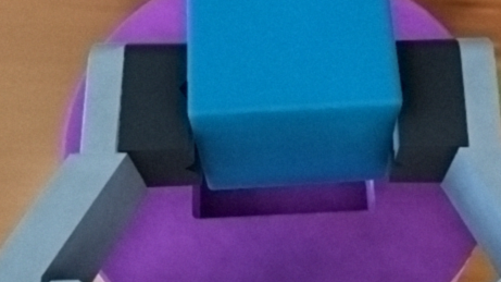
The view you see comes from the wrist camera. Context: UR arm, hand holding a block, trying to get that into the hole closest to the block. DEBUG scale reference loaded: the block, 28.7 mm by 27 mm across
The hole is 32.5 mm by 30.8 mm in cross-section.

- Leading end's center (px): [293, 110]
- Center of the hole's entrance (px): [281, 135]
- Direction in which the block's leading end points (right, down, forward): [-0.02, 0.46, 0.89]
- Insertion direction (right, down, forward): [-0.02, 0.48, 0.88]
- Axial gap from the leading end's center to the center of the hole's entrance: 16 mm
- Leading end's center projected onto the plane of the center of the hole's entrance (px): [293, 149]

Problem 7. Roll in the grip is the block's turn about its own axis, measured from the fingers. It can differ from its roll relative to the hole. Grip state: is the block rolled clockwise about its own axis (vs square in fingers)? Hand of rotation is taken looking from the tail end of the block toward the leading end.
No

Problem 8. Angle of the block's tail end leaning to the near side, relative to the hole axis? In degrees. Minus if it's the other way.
1

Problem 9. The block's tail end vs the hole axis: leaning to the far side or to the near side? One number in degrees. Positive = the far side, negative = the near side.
-1

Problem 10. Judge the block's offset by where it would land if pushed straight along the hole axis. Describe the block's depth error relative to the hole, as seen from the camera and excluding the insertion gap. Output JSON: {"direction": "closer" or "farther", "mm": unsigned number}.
{"direction": "closer", "mm": 3}
